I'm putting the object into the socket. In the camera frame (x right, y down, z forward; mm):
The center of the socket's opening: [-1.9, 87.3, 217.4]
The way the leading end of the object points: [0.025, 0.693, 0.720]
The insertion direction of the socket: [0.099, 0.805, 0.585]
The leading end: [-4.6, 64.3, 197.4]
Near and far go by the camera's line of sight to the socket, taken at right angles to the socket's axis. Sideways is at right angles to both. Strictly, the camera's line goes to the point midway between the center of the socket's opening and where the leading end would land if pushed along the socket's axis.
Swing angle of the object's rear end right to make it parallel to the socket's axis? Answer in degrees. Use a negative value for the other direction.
-2
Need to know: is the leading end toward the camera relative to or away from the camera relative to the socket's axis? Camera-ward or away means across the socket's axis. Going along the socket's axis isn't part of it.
toward
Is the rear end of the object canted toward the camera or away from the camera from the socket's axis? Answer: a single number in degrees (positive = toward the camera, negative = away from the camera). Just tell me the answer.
11
